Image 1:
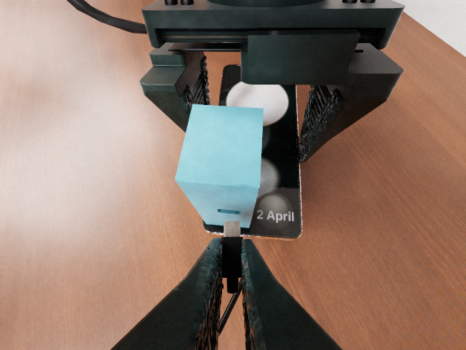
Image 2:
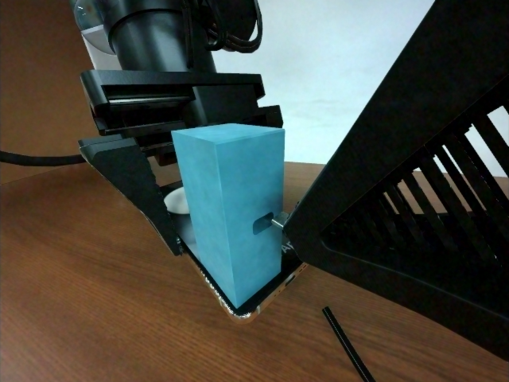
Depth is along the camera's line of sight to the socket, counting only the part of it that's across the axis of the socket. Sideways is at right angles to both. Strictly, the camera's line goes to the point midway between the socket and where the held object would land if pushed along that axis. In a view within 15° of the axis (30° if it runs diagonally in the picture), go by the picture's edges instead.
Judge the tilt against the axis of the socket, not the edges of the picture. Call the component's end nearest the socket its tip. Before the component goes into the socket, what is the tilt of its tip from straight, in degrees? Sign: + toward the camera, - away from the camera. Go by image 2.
+9.4°
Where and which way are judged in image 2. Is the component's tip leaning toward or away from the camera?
It's leaning toward the camera.
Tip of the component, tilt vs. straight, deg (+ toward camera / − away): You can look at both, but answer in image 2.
9.4°
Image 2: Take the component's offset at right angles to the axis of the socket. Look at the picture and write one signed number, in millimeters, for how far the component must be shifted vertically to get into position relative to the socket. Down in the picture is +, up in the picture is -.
+5 mm
